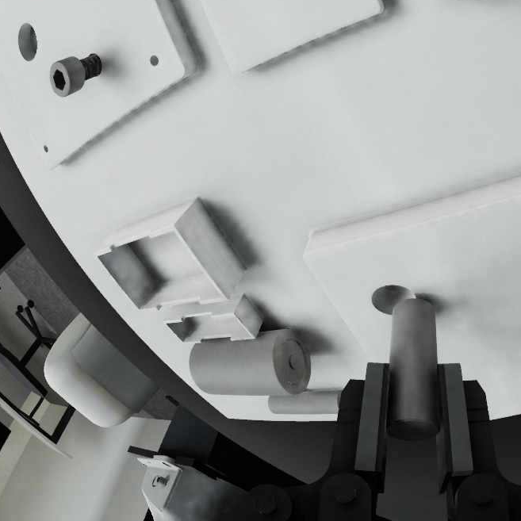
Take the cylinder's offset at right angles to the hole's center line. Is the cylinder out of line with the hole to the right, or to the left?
right
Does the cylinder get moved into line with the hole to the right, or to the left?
left
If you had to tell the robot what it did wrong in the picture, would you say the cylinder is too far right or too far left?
I'd say it's too far right.
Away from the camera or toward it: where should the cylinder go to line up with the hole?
Toward it
